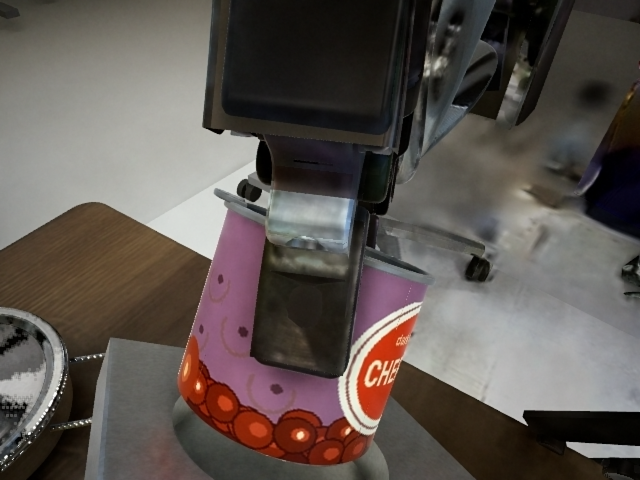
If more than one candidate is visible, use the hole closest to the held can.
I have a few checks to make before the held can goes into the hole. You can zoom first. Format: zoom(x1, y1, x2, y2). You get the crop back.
zoom(80, 100, 460, 480)
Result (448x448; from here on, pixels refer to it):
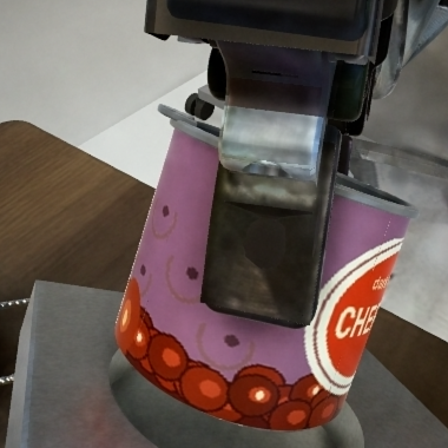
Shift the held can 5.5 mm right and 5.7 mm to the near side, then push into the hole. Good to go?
Not yet. Tilt the held can's rear end 2° left, pivoting on its leading end. Then make that move, and guide it straight in.
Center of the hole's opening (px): (239, 392)
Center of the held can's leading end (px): (228, 357)
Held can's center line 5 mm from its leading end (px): (235, 339)
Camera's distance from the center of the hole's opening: 14.4 cm
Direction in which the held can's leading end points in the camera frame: [-0.35, 0.93, 0.06]
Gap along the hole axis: 5.0 mm
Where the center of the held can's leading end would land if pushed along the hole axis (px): (223, 374)
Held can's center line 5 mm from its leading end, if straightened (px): (234, 339)
